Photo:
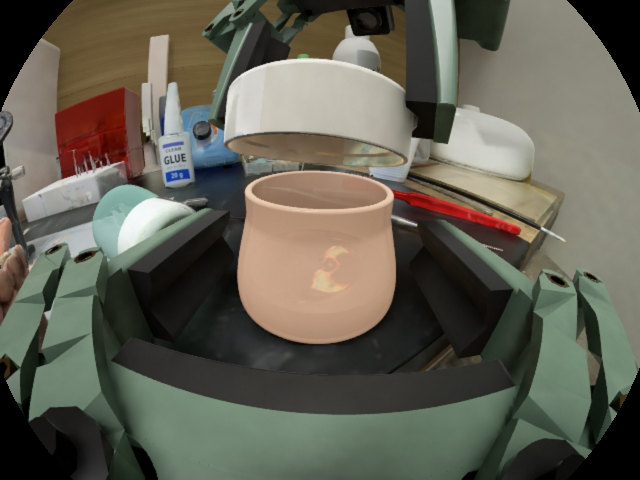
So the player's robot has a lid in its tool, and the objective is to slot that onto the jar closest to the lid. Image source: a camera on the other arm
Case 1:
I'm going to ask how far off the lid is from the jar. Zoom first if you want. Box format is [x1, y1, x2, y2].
[180, 30, 450, 300]
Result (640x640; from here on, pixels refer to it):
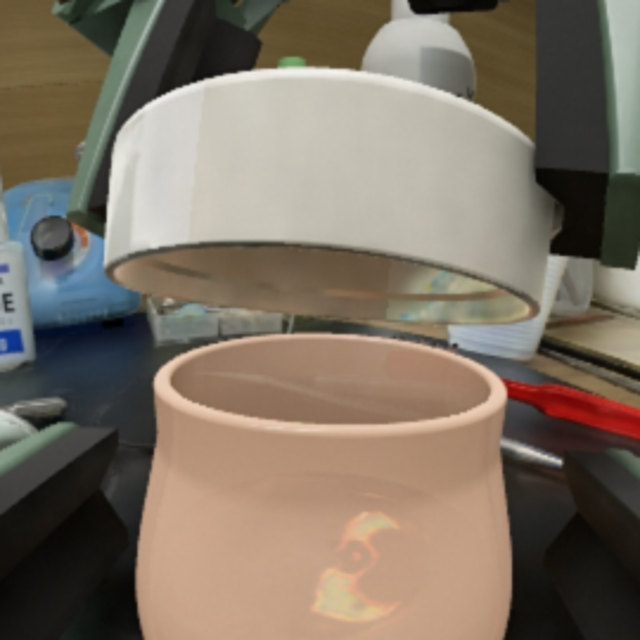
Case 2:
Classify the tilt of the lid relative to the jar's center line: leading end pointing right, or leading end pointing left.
left
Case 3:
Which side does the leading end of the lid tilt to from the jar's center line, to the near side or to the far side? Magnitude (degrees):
16° to the near side
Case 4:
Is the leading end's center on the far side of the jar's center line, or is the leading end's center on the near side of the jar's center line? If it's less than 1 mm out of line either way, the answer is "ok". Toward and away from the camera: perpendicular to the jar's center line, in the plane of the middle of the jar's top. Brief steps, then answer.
Leading end at (321, 295), jar at (331, 367)
Gap along the axis ≈ 10.6 mm
Pushed straight on, it lands at (319, 371)
Its miss has a component of 4.9 px to the near side
Scale that way ≈ 1.86 px/mm
Offset = 4.9 / 1.86 = 2.6 mm
Answer: near side
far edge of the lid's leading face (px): (320, 317)
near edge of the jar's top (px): (331, 431)
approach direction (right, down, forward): [-0.03, 0.88, 0.47]
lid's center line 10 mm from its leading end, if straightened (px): (324, 220)
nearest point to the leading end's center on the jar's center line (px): (333, 293)
